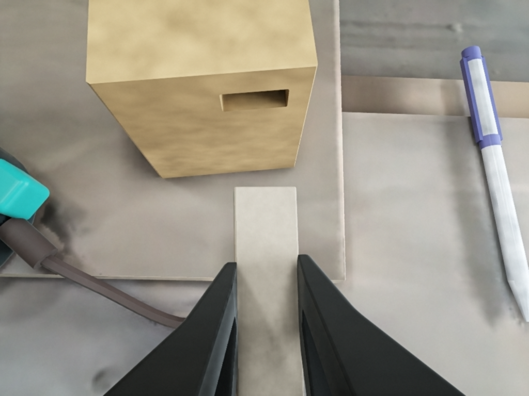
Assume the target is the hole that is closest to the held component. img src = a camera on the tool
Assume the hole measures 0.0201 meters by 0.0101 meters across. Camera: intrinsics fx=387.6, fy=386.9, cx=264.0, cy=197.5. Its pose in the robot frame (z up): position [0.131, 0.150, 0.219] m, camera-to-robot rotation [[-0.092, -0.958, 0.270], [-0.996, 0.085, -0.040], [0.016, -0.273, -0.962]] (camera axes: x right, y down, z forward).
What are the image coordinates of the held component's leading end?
[263, 188]
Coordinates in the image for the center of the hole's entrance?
[254, 100]
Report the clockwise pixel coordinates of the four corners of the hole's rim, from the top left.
[219, 94], [289, 89], [287, 106], [222, 111]
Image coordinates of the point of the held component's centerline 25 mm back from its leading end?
[266, 274]
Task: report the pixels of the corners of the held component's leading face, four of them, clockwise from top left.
[234, 186], [296, 186], [291, 191], [233, 191]
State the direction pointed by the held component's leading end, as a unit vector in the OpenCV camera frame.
[-0.03, -0.99, 0.16]
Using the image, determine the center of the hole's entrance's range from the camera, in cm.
11.9 cm
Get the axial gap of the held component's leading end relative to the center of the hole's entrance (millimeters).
25.5
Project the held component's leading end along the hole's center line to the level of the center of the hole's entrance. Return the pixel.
[256, 111]
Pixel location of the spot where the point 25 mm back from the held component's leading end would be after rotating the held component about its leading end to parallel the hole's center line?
[272, 273]
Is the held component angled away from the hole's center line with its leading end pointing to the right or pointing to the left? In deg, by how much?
4 degrees right
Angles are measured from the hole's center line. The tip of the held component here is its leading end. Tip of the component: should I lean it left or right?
Left.
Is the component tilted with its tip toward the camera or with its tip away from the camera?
It's tilted 7° with its tip toward the camera.
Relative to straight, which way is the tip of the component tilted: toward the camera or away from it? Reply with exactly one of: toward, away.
toward
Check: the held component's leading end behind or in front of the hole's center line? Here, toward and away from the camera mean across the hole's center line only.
Behind
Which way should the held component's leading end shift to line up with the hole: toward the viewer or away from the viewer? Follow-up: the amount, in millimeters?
6.8 mm toward
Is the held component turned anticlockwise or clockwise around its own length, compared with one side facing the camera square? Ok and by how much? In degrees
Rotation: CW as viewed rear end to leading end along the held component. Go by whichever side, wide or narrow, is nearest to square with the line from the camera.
7 degrees clockwise
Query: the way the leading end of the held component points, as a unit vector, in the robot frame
[0.99, -0.06, 0.12]
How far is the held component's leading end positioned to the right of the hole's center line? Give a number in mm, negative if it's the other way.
+0.2
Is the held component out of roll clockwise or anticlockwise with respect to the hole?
Clockwise
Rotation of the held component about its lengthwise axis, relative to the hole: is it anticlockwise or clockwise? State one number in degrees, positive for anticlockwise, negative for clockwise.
-6
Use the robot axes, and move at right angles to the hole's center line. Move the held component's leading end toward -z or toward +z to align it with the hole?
+z
